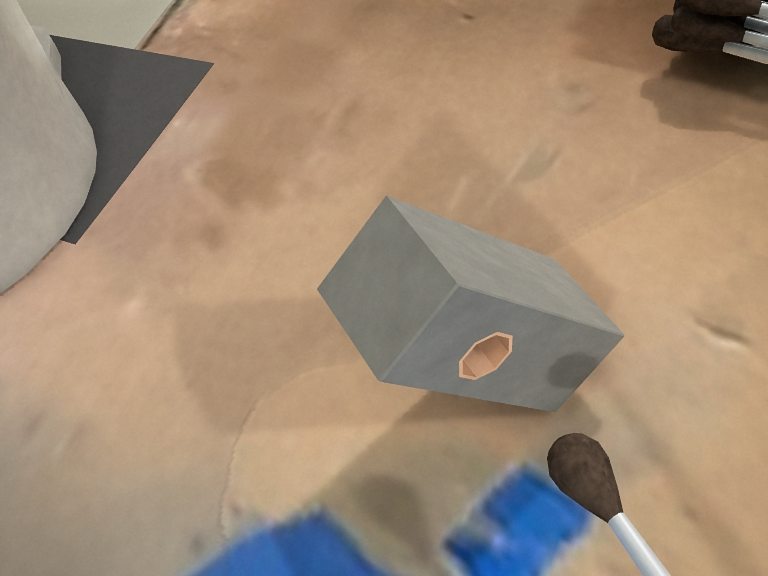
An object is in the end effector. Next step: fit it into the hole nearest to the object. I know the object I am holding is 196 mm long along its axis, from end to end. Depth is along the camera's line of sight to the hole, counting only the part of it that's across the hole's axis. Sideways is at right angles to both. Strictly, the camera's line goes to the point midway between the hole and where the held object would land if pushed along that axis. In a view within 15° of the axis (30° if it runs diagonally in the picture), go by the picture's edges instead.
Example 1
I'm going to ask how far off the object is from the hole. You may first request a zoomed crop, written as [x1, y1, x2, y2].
[318, 126, 768, 576]
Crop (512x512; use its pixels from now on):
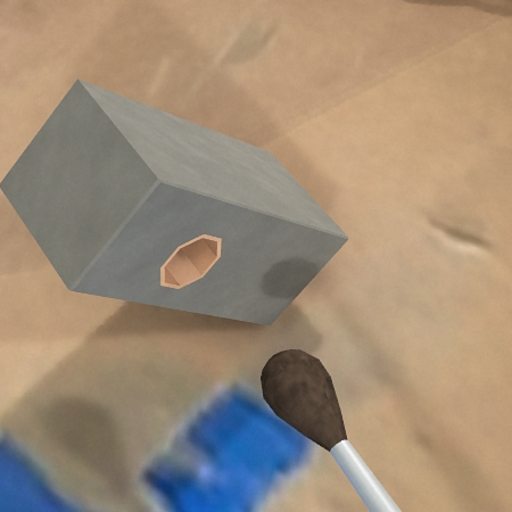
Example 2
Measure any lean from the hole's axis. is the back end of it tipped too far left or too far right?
left
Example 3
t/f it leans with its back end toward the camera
false
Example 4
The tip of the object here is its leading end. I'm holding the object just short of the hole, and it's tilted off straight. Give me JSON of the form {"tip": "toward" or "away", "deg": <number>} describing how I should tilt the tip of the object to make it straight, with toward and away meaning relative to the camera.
{"tip": "away", "deg": 5}
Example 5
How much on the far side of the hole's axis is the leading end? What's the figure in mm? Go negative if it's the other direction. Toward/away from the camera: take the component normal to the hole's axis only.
-4.0
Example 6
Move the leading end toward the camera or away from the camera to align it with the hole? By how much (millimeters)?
away, 4.0 mm
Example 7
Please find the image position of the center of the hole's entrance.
[191, 262]
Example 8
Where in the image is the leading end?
[276, 357]
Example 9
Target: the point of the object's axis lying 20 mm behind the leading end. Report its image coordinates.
[338, 446]
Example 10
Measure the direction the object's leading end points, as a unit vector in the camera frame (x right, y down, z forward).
[-0.46, -0.71, 0.54]
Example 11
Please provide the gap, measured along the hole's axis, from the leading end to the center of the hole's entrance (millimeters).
29.9 mm
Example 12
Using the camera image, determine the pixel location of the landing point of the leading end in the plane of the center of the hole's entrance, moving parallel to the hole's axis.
[191, 249]
